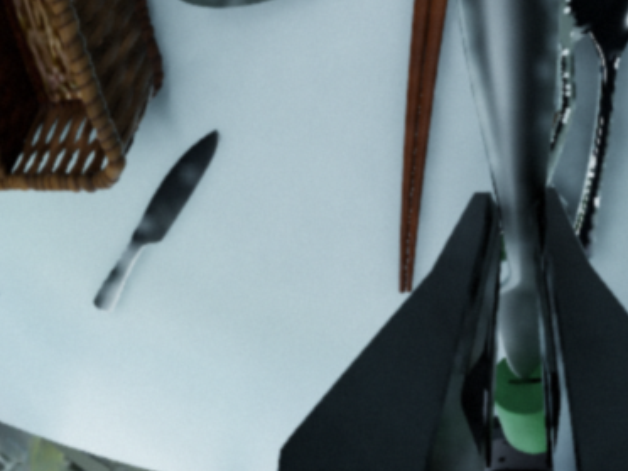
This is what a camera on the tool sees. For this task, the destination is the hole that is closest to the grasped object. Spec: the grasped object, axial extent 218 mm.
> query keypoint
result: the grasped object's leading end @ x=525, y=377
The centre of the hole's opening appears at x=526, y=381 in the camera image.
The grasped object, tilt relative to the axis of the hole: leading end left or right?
Left
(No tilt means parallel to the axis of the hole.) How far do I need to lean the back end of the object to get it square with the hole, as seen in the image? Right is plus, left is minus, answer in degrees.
-2°
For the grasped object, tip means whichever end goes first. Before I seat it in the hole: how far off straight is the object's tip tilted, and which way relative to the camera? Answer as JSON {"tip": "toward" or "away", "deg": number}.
{"tip": "away", "deg": 13}
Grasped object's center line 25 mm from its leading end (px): x=524, y=362
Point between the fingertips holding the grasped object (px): x=520, y=215
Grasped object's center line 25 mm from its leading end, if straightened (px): x=519, y=350
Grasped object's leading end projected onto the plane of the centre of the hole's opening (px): x=525, y=381
